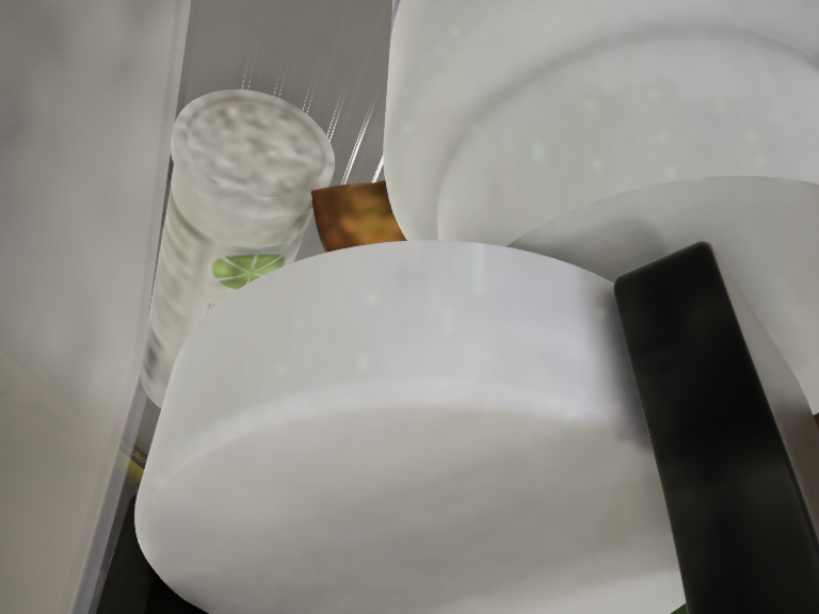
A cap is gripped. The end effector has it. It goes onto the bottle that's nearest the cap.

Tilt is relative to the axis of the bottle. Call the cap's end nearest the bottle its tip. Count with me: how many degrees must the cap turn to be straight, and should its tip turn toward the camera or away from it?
4 degrees, toward the camera.
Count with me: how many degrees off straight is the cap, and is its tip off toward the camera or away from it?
4 degrees, away from the camera.
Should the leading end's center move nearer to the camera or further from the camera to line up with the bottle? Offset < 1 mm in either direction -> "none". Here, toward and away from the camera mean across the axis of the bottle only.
Nearer
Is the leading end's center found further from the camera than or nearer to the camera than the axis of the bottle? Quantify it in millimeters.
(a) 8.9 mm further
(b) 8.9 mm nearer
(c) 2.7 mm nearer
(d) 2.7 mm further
d
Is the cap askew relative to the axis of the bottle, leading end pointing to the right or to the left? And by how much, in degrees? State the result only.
0 deg
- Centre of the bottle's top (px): (669, 350)
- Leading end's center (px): (431, 426)
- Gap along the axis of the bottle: 4.2 mm
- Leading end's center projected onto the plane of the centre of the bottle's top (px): (431, 388)
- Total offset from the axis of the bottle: 21.9 mm
